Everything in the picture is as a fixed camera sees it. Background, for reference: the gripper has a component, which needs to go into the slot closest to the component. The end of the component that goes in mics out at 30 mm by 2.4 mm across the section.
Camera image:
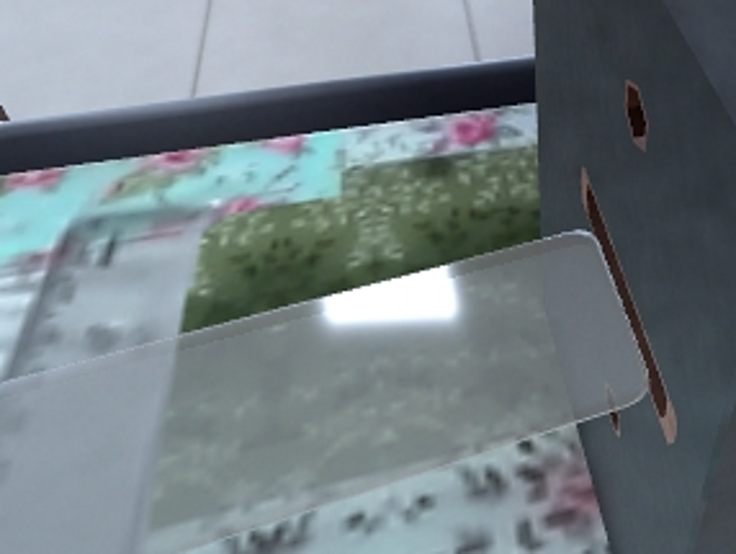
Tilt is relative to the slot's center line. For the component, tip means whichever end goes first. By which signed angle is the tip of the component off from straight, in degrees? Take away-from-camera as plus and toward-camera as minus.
-5°
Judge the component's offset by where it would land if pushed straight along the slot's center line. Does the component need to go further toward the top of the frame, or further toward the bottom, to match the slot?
Further toward the top
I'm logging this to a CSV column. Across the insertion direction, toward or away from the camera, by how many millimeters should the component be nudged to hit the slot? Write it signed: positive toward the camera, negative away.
-4
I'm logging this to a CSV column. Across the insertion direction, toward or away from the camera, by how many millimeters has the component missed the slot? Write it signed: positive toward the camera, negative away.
4
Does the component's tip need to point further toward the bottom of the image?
Yes
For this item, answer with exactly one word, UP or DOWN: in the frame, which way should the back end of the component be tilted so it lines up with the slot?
UP
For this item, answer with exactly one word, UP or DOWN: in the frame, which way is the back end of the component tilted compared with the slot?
DOWN
